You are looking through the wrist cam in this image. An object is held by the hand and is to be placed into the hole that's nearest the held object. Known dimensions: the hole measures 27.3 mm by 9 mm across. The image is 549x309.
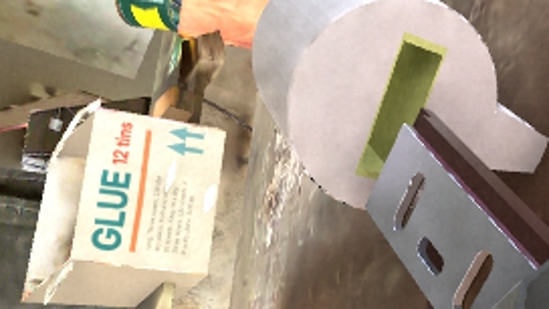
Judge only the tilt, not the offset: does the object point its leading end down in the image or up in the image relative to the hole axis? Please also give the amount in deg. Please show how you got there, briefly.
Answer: Leading end at (397, 159)
30 mm back along its center line: (467, 244)
If it were straight, that would be at (458, 230)
The difference has a component of 17.0 px down in the image
At about 5.22 px/mm, that's 17.0 / 5.22 = 3.3 mm
Its back end leans asin(3.3 / 30) = 6° that way, so its leading end points up in the image
Answer: up, 6°
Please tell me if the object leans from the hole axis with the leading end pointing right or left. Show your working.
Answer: Leading end at (397, 159)
30 mm back along its center line: (467, 244)
If it were straight, that would be at (458, 230)
The difference has a component of 9.0 px right
At about 5.72 px/mm, that's 9.0 / 5.72 = 1.6 mm
Its back end leans asin(1.6 / 30) = 3° that way, so its leading end points left
Answer: left
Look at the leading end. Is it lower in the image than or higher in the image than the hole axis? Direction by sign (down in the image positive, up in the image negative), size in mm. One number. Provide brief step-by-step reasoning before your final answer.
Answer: Leading end at (397, 159), hole at (399, 112)
Gap along the axis ≈ 10.4 mm
Pushed straight in, it lands at (380, 140)
Its miss has a component of 24.6 px down in the image
Scale that way ≈ 4.61 px/mm
Offset = 24.6 / 4.61 = 5.3 mm
Answer: 5.3
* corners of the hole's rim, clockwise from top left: (403, 40), (442, 55), (395, 177), (357, 167)
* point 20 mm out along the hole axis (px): (436, 148)
